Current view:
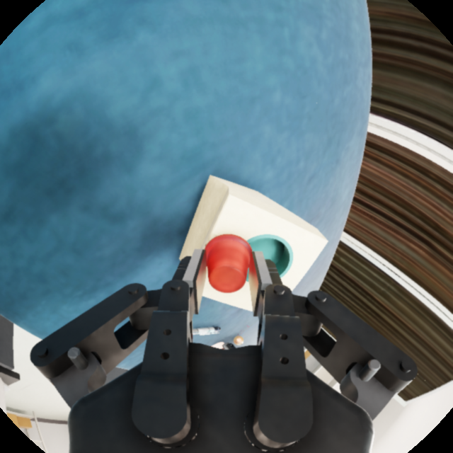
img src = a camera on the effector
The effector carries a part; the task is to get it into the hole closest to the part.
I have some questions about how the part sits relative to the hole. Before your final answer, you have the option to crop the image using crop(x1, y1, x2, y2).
crop(90, 120, 320, 350)
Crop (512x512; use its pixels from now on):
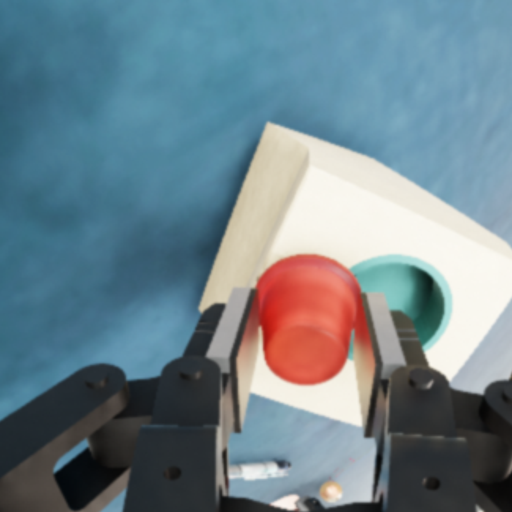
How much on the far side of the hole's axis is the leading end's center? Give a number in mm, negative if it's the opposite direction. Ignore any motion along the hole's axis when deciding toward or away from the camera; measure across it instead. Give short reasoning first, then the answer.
Leading end at (307, 302), hole at (388, 315)
Gap along the axis ≈ 1.8 mm
Pushed straight in, it lands at (307, 299)
Its miss has a component of 27.7 px towards the camera
Scale that way ≈ 2.66 px/mm
Offset = 27.7 / 2.66 = 10.4 mm
Answer: -10.4
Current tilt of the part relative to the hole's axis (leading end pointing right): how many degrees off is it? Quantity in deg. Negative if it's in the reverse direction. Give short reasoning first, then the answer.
Leading end at (307, 302)
20 mm back along its center line: (306, 343)
If it were straight, that would be at (307, 341)
The difference has a component of 1.9 px left
At about 3.71 px/mm, that's 1.9 / 3.71 = 0.5 mm
Its rear end leans asin(0.5 / 20) = 1° that way, so its leading end points right
Answer: 1
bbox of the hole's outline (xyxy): [330, 262, 444, 360]
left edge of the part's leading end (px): (254, 308)
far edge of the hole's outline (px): (392, 359)
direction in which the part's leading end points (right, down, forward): [0.03, -0.42, 0.91]
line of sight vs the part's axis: 33 degrees
